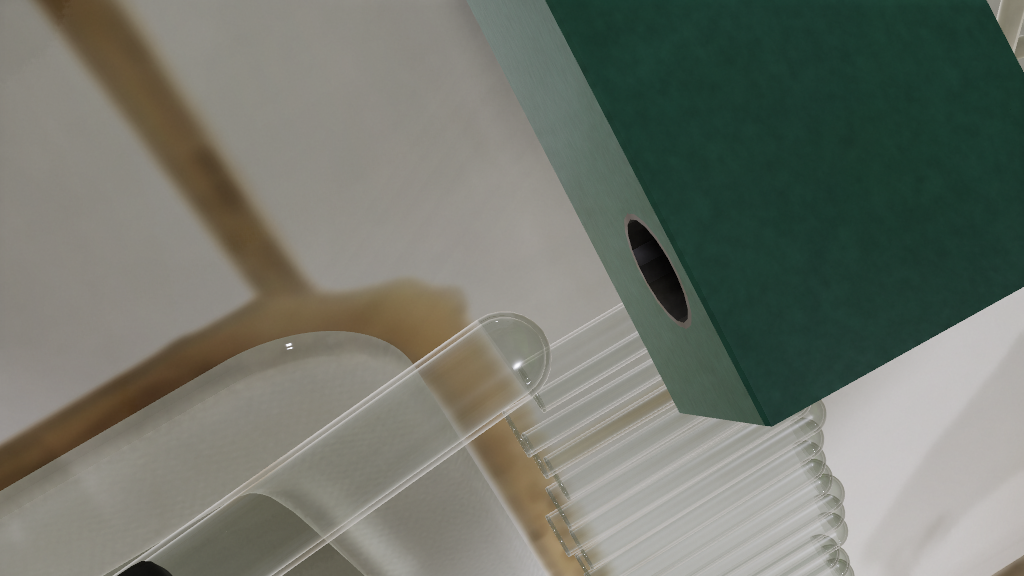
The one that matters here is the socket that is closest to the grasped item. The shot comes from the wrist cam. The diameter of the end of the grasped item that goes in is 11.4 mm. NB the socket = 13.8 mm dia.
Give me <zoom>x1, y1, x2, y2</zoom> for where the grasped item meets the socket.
<zoom>190, 26, 740, 576</zoom>
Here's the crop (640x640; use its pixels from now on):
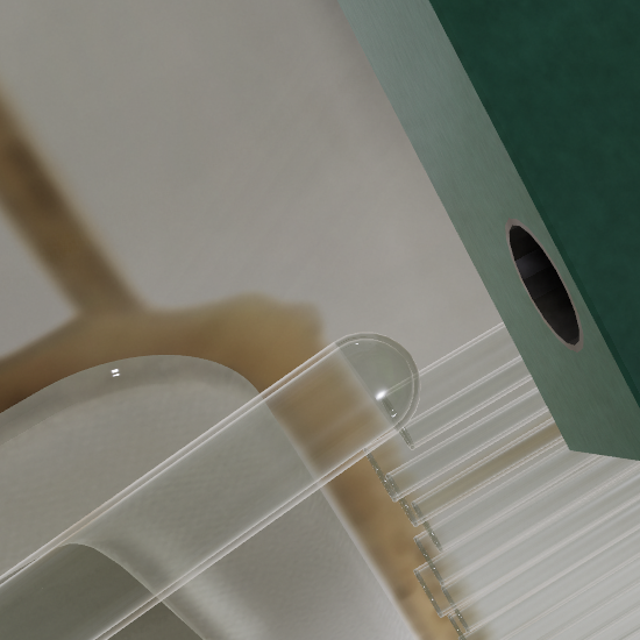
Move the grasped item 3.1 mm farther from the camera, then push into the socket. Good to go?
Not yet. That move goes the wrong way. Tilt the grasped item's rear end 8 degrees up in the image and 4 degrees closer to the camera, pivoting on its leading end. Move the grasped item 3.1 mm closer to the camera. Then push it straight in.
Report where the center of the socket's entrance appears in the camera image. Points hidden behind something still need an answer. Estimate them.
[543, 285]
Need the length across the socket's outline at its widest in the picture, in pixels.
135
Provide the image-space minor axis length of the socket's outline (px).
34
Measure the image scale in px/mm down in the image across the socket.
9.8
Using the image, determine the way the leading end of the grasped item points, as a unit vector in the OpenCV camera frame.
[0.82, -0.57, 0.07]
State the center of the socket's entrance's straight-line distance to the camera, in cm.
14.2 cm
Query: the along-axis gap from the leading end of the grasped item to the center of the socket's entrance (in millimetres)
15.0
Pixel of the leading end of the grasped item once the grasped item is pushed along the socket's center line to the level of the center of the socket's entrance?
[537, 289]
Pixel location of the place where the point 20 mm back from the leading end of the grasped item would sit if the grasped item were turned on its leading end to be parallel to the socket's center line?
[237, 446]
